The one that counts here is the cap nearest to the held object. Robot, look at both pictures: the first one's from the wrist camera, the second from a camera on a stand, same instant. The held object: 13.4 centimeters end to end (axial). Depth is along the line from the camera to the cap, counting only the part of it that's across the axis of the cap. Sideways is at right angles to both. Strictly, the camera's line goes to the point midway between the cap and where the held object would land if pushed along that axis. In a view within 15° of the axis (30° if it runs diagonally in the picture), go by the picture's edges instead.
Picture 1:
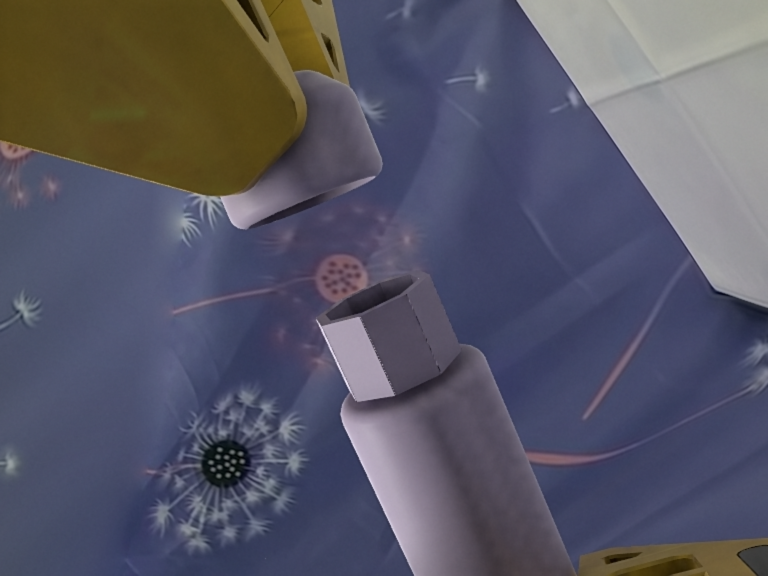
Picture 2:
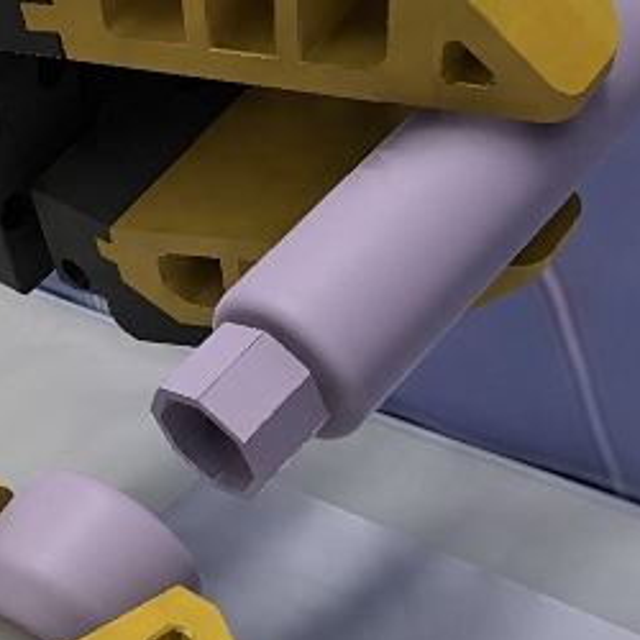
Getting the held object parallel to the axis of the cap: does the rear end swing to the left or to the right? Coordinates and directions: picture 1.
left
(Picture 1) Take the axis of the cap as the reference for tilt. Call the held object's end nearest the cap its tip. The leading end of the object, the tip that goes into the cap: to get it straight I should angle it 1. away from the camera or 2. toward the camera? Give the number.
1
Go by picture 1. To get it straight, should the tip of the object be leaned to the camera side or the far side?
Lean it 7° to the far side.
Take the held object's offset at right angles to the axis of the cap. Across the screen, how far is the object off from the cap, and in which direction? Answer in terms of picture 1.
2.5 mm to the right
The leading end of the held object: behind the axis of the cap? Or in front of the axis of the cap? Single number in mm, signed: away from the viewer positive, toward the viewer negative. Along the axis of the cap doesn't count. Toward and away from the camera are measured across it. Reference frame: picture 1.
-0.4
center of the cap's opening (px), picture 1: [311, 202]
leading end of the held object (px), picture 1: [371, 296]
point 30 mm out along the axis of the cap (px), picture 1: [397, 407]
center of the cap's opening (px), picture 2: [123, 532]
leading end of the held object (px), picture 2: [205, 446]
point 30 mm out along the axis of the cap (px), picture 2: [275, 335]
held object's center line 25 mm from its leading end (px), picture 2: [342, 305]
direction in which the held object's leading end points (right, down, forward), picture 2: [-0.64, 0.70, -0.32]
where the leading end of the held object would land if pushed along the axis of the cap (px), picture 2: [129, 545]
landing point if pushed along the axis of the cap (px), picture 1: [329, 194]
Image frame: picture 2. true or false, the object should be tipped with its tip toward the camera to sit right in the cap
true
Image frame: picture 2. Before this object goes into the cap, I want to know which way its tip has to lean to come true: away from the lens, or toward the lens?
Toward the lens
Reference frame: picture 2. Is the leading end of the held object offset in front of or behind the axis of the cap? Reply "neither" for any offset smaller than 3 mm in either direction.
neither
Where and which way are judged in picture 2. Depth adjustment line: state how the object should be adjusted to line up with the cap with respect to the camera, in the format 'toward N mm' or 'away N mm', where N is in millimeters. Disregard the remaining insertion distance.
toward 2.1 mm
